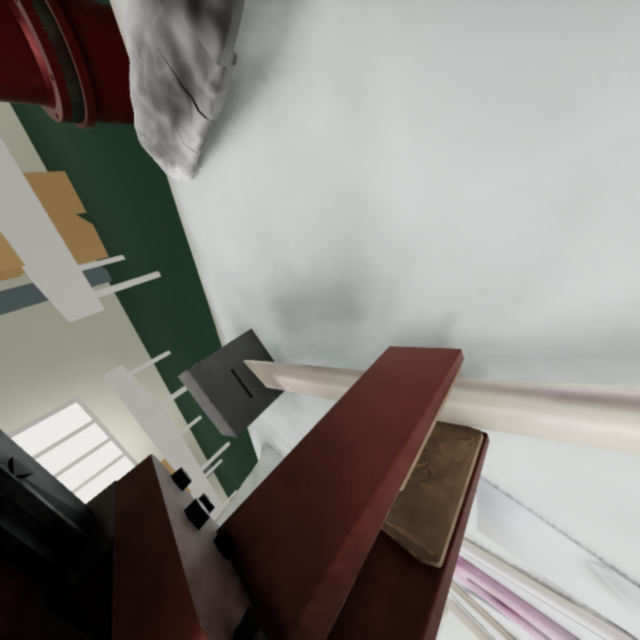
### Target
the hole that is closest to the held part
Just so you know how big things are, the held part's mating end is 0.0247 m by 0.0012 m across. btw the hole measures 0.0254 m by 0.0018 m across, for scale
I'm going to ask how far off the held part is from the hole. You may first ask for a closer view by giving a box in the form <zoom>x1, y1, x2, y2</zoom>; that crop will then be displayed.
<zoom>210, 280, 370, 440</zoom>
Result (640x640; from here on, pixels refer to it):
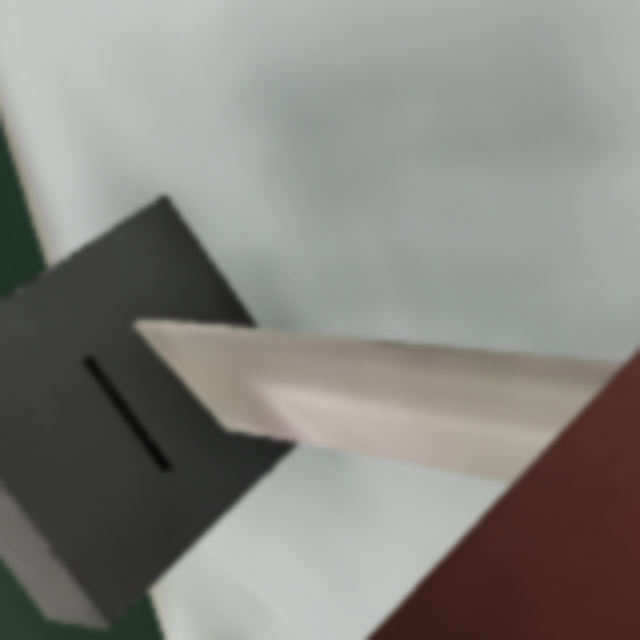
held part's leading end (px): x=181, y=375
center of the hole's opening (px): x=128, y=416
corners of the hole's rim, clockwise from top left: x=82, y=361, x=91, y=355, x=174, y=469, x=166, y=476
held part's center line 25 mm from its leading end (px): x=267, y=386
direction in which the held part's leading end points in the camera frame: [-0.70, 0.10, 0.71]
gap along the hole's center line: 18.0 mm
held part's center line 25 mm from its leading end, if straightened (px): x=249, y=352
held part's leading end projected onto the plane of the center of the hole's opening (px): x=141, y=389
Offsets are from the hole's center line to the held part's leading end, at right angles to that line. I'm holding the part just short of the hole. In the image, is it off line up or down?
up
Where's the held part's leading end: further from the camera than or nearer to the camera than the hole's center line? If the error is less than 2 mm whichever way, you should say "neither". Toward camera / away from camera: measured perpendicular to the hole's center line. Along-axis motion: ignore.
further
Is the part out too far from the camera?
Yes
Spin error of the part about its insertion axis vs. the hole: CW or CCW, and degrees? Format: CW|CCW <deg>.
CCW 10
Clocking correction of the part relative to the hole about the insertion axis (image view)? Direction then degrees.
CW 10 deg
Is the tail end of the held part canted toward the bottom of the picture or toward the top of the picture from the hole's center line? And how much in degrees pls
13 deg down
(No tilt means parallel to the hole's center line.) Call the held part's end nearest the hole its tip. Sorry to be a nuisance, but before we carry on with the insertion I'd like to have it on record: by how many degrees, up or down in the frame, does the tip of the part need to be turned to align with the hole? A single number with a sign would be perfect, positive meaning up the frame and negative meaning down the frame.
-13°
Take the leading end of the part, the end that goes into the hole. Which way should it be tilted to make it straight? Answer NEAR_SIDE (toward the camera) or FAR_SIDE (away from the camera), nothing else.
FAR_SIDE
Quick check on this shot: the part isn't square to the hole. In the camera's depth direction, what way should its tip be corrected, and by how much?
Away from the camera, 4°
